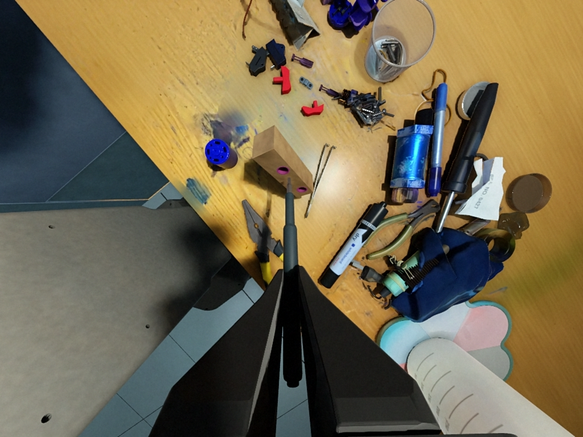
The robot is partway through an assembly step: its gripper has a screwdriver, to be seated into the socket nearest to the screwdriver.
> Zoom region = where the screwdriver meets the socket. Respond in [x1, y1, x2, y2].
[210, 140, 310, 240]
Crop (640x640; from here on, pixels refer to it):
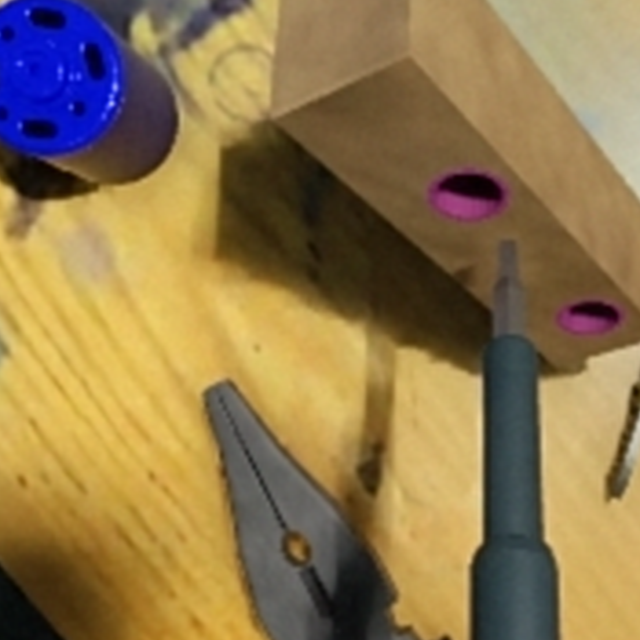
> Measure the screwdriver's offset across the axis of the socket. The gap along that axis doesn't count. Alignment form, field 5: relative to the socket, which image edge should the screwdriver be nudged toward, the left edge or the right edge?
Left edge
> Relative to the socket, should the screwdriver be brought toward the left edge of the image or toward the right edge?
It should be brought toward the left edge.
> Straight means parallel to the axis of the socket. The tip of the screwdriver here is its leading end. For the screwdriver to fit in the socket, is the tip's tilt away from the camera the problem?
Yes
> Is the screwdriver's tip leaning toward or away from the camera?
It's leaning away from the camera.
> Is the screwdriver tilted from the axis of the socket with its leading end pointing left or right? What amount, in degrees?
0 deg
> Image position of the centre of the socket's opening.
(468, 195)
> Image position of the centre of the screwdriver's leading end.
(507, 240)
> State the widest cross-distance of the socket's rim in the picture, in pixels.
69 px
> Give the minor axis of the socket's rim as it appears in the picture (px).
43 px
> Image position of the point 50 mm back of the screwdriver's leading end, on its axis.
(514, 583)
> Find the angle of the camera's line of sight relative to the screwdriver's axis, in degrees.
50 deg
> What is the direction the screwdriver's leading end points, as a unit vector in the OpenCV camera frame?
[-0.02, -0.90, 0.44]
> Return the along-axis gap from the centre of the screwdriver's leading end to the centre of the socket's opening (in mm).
7.3 mm
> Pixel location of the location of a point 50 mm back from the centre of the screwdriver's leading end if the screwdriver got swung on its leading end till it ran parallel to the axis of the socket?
(510, 594)
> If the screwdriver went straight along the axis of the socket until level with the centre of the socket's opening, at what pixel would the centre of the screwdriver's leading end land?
(507, 196)
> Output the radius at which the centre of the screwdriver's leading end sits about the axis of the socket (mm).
5.3 mm
